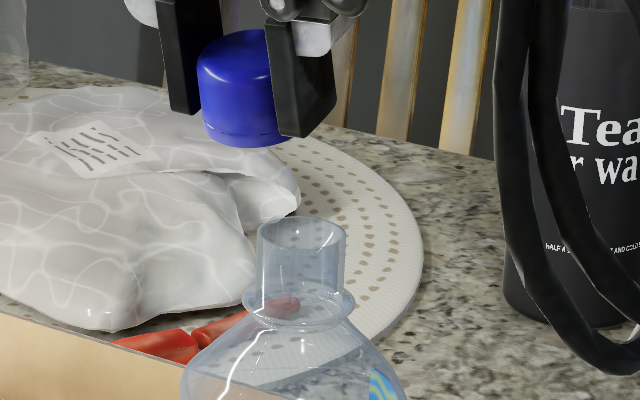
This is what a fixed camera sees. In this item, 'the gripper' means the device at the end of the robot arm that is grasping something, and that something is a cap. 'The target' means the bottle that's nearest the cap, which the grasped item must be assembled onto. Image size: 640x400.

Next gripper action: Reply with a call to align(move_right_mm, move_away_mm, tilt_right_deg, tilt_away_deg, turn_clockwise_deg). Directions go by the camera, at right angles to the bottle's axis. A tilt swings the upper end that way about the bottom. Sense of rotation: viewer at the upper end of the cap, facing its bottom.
align(13.4, -3.3, 8, 10, 0)
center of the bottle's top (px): [301, 233]
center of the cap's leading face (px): [258, 120]
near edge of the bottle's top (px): [301, 250]
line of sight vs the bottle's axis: 67 deg
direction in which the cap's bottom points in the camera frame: [0.10, 0.84, 0.53]
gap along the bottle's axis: 32 mm
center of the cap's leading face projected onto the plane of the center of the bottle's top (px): [254, 226]
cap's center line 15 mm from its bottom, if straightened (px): [260, 69]
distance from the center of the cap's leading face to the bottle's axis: 14 mm
